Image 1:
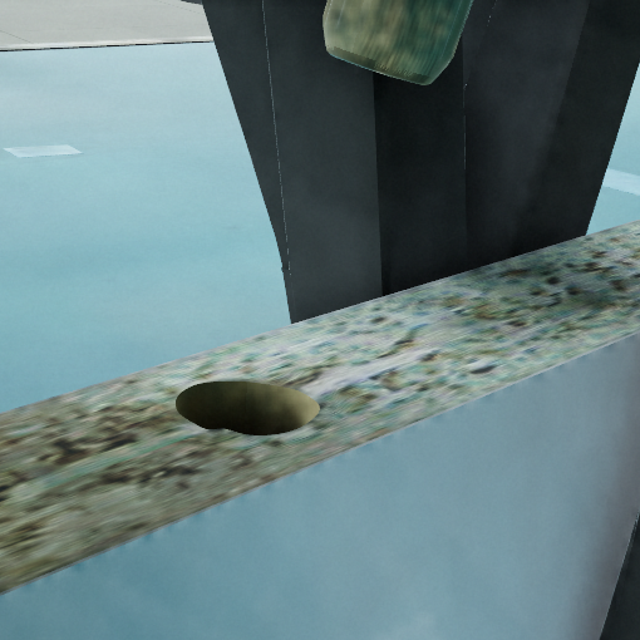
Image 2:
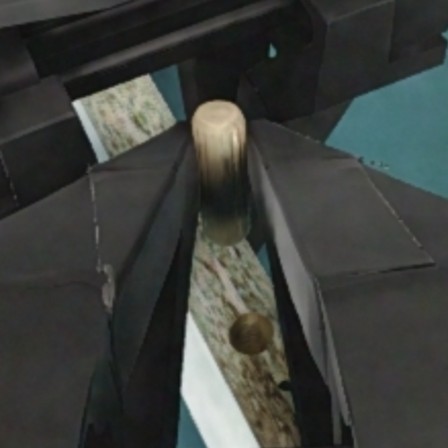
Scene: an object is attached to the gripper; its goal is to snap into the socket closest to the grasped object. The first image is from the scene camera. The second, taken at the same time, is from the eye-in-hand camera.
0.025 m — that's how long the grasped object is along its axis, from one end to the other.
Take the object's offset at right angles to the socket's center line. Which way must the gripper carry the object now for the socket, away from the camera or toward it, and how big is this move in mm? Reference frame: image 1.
Toward the camera, 6.3 mm.
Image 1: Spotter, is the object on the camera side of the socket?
No
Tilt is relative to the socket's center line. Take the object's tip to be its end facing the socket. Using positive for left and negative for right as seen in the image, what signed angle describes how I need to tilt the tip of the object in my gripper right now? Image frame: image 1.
-13°
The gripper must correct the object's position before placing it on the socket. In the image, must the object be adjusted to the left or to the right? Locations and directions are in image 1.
To the left
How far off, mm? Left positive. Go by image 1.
-5.7 mm
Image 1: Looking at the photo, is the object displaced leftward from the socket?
No
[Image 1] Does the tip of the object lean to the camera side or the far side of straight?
It leans to the camera side, by 7°.
